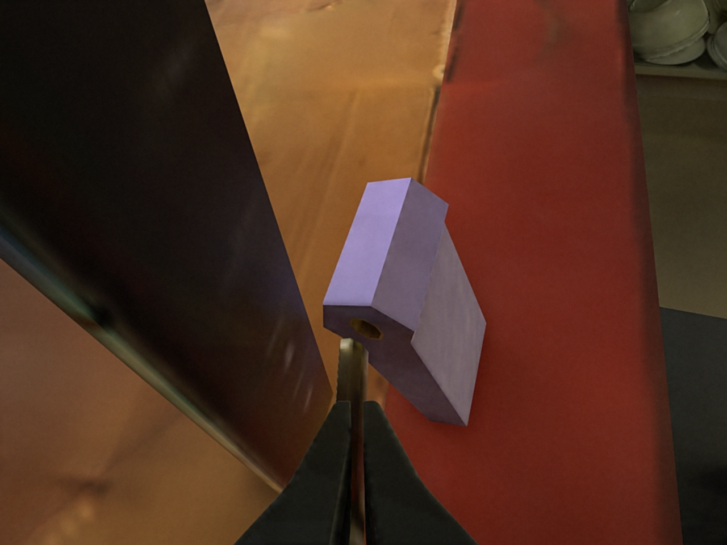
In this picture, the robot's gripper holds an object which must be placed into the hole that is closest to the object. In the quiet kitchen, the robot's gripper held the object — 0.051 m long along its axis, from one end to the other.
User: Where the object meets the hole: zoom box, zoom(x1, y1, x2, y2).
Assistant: zoom(230, 270, 410, 450)
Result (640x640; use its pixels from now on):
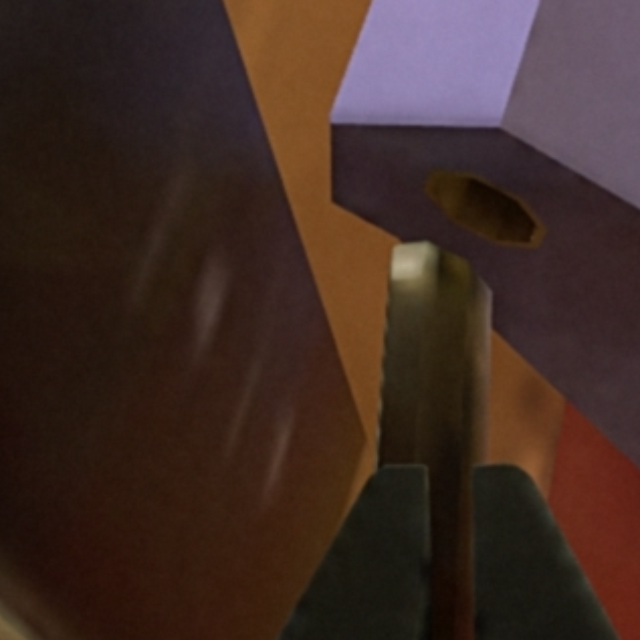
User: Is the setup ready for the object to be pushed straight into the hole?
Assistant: Not yet. Swing the object's tail end 12° left and 18° away from the camera, pivoting on its leading end. Move the object 1.7 mm right. Then push it straight in.
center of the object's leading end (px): (440, 274)
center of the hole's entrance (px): (485, 210)
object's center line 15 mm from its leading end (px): (431, 452)
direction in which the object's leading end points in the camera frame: [0.03, -0.69, 0.73]
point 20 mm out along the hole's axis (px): (405, 465)
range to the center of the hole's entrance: 13.6 cm
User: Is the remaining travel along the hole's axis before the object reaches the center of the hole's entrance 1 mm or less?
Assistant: no
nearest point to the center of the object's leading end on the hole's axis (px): (462, 282)
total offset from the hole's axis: 1.7 mm
